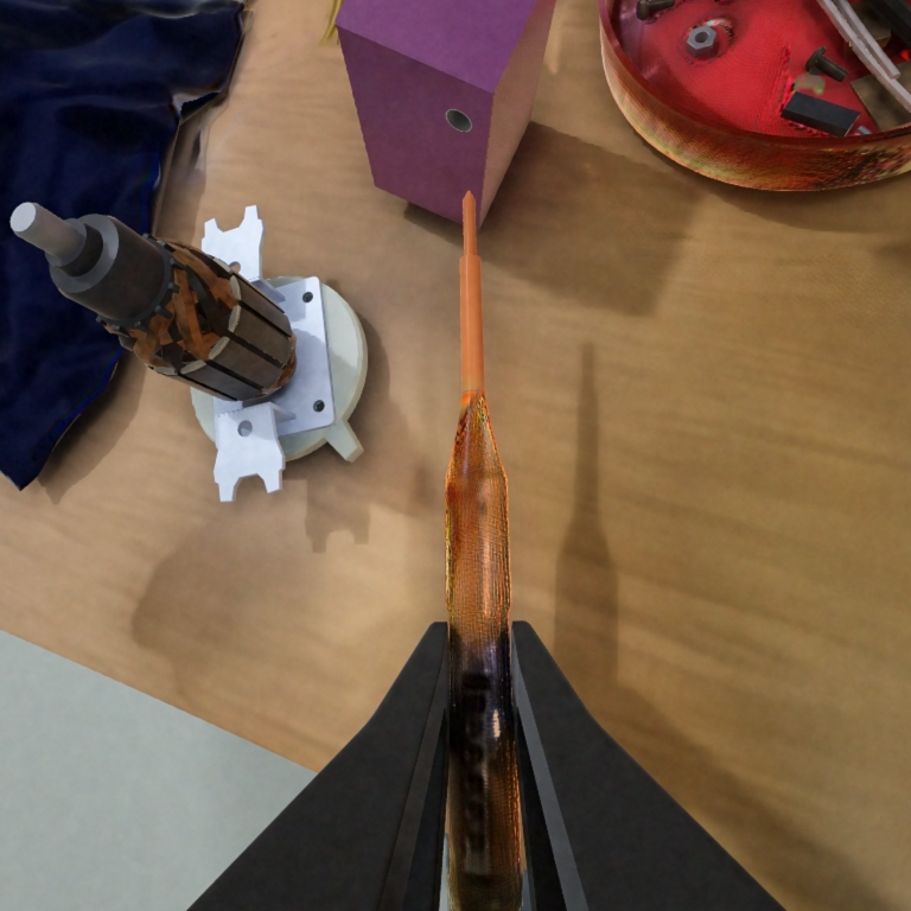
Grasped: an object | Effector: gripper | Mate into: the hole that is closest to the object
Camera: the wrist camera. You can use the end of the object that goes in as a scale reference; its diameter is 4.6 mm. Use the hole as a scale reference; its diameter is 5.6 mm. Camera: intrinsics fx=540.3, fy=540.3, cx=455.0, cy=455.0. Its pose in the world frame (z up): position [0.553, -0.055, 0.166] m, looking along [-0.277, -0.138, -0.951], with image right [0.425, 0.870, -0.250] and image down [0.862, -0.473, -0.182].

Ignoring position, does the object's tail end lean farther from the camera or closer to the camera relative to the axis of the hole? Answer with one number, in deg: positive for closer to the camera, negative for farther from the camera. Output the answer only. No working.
8
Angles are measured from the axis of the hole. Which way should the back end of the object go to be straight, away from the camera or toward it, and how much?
Away from the camera, 8 degrees.
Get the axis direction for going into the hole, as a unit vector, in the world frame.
[-0.63, 0.78, 0.00]
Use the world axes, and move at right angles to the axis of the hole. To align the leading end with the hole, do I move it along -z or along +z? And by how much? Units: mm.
+z, 3.5 mm
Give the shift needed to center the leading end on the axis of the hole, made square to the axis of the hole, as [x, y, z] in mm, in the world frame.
[-5.7, -4.6, 3.5]
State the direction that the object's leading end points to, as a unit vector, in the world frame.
[-0.89, 0.44, 0.09]
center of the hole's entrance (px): [458, 120]
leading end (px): [468, 191]
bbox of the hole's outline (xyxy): [446, 110, 470, 131]
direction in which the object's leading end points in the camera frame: [-0.02, -0.99, 0.10]
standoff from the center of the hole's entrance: 12.6 mm
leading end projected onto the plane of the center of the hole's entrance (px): [492, 139]
